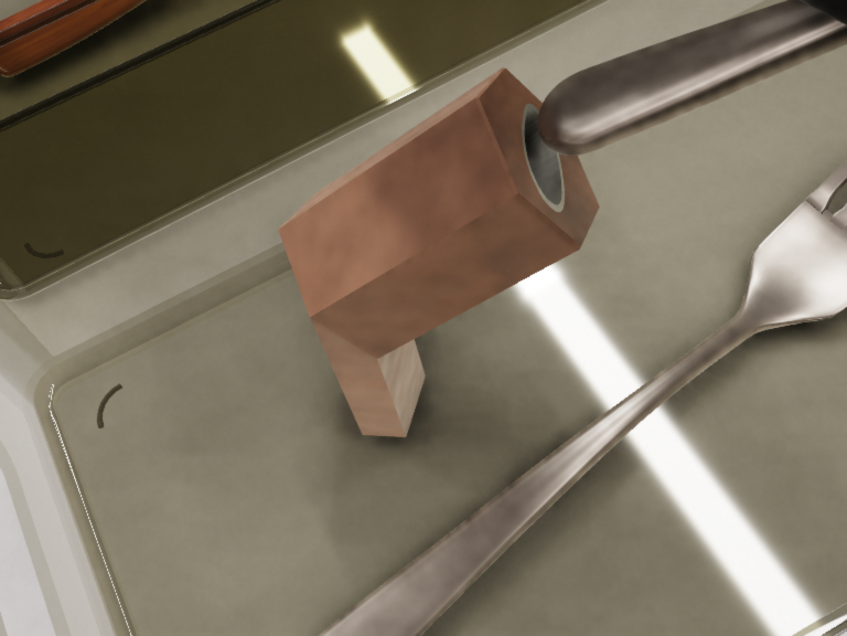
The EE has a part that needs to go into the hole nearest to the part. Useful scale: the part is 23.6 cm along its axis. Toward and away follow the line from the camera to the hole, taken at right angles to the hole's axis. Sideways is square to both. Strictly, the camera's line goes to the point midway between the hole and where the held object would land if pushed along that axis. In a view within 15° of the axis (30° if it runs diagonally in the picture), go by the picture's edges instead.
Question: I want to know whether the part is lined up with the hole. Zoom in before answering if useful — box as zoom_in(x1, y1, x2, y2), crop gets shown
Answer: zoom_in(370, 0, 830, 460)
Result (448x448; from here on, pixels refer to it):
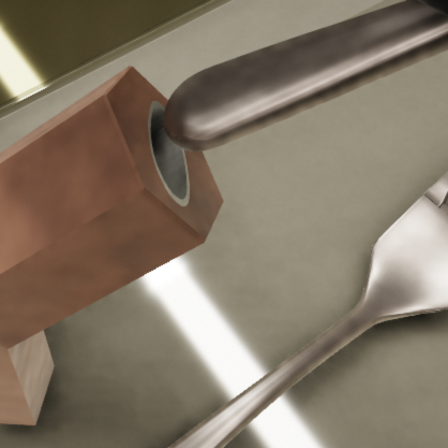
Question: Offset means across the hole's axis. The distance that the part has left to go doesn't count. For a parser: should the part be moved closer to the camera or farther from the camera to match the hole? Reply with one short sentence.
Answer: It should be moved farther from the camera.
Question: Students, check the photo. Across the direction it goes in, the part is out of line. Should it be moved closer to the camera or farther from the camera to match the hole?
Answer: Farther
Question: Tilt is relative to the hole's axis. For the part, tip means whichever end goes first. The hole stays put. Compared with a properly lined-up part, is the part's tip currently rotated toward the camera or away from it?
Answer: The tip is rotated 5° toward the camera.
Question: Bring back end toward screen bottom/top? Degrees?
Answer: Toward screen top, 10°
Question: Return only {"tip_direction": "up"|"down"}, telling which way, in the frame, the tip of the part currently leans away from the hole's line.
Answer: {"tip_direction": "up"}
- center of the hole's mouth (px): (168, 150)
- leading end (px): (164, 126)
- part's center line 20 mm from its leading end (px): (271, 83)
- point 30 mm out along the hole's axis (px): (313, 62)
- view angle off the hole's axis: 69°
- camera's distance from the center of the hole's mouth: 19.7 cm
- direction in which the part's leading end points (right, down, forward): [-0.86, 0.29, 0.42]
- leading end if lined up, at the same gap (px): (180, 143)
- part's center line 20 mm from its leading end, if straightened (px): (260, 66)
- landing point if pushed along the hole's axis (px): (152, 133)
